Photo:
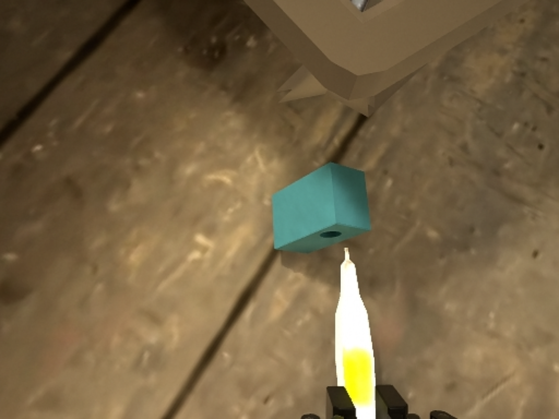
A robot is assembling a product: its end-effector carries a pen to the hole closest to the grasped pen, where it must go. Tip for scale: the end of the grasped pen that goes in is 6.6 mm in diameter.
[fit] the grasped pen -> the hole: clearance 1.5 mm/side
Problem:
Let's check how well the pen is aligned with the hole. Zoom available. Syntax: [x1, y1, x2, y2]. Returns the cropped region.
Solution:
[280, 210, 400, 330]
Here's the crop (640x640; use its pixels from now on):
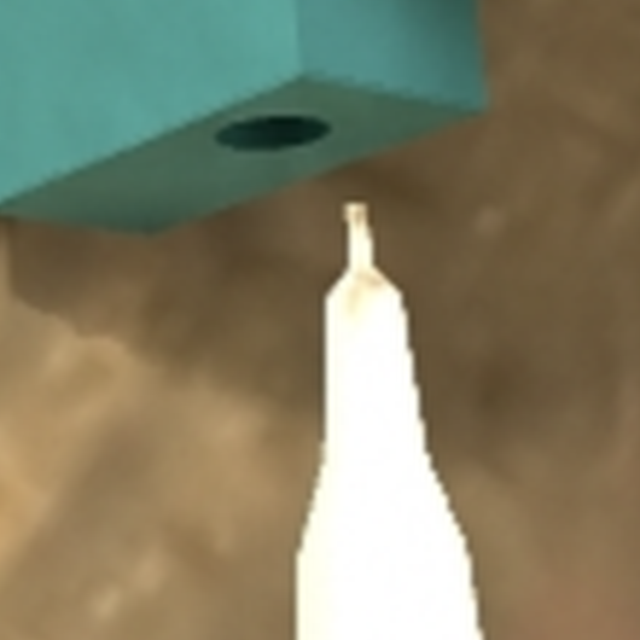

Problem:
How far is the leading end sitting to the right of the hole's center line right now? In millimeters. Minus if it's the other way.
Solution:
6.4

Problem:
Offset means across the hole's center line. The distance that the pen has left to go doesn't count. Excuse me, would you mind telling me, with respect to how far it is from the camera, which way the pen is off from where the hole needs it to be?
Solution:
Too far from the camera

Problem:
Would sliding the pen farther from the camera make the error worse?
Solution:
Yes

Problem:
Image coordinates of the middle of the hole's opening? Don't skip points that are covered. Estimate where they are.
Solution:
x=272, y=133

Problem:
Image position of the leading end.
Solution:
x=356, y=205

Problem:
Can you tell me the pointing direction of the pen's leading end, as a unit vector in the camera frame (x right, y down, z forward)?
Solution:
[-0.03, -0.94, 0.33]

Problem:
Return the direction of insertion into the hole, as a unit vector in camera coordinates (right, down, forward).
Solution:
[-0.05, -0.94, 0.34]

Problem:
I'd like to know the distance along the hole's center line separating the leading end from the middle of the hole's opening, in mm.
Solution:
5.6 mm

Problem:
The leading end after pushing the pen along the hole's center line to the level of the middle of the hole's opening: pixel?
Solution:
x=350, y=141

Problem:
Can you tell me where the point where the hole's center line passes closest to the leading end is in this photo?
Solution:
x=277, y=199
